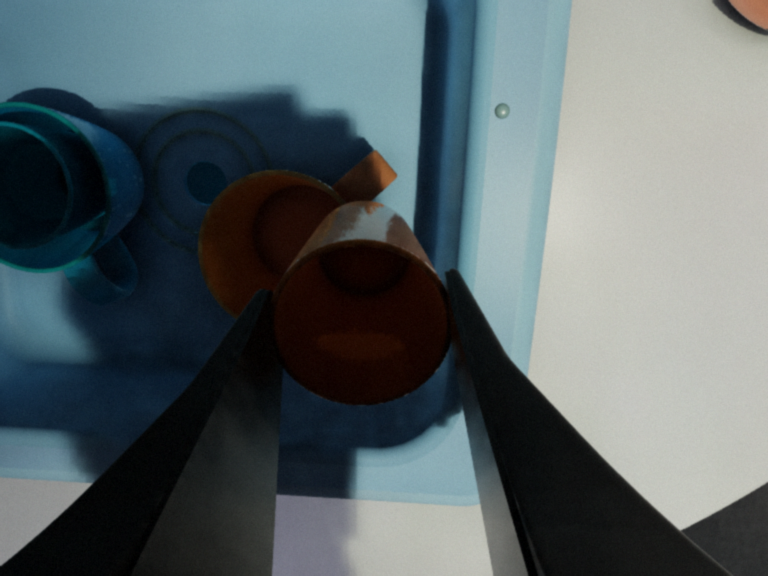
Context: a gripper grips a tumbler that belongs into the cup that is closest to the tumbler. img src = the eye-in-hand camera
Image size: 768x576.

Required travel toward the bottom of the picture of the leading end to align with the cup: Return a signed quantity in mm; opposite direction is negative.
+7.5

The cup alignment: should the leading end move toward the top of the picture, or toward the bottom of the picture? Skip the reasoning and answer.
Down

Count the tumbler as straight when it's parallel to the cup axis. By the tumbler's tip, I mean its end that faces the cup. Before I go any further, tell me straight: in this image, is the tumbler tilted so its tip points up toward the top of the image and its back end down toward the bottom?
Yes

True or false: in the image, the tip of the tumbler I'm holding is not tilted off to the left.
False

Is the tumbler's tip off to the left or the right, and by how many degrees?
The left, 4°

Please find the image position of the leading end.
[364, 248]

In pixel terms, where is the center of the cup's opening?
[280, 255]

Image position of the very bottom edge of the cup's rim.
[284, 331]

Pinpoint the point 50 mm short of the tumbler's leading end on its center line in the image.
[361, 323]

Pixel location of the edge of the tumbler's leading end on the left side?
[314, 249]

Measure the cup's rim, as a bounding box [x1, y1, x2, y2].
[202, 175, 359, 330]

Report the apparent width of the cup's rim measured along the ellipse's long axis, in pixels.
161 px

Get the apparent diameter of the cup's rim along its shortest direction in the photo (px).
151 px

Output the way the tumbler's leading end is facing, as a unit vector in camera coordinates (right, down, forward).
[-0.02, -0.40, 0.92]

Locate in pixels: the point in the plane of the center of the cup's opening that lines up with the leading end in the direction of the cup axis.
[369, 235]
